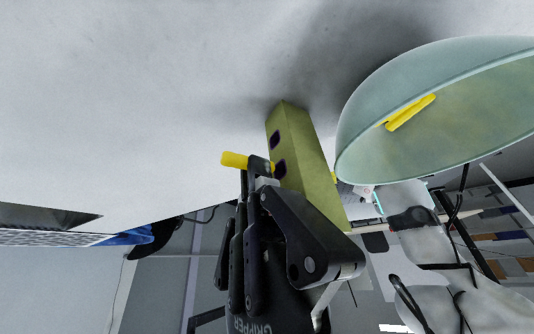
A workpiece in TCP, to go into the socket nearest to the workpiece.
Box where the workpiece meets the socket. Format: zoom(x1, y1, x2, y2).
zoom(220, 130, 320, 230)
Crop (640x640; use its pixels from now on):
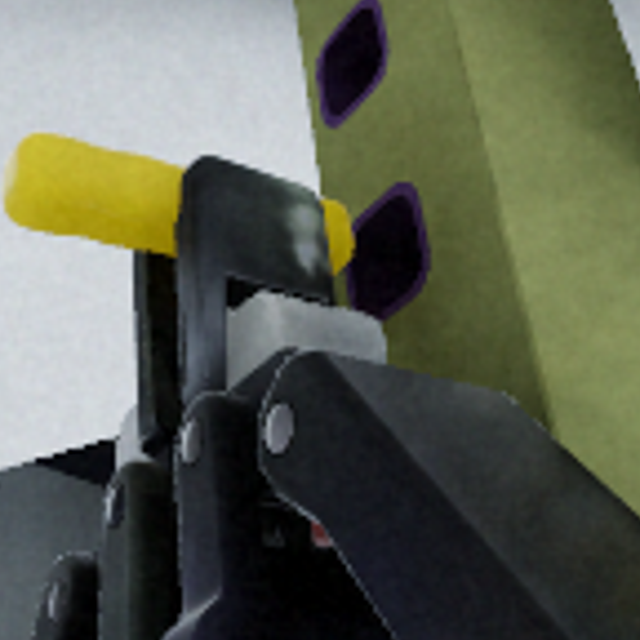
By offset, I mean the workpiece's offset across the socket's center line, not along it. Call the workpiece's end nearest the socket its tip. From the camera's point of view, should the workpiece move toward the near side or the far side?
Toward the near side.
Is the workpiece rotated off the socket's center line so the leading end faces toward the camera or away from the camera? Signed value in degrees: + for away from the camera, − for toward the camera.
0
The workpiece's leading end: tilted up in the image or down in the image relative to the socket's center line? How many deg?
1 degree up
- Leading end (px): [338, 246]
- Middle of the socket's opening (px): [383, 256]
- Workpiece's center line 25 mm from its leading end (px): [197, 215]
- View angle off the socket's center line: 56 degrees
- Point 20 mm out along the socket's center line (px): [276, 229]
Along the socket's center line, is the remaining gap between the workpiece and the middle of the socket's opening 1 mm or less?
No
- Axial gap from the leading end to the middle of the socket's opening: 6.9 mm
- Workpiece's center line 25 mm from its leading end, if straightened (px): [197, 211]
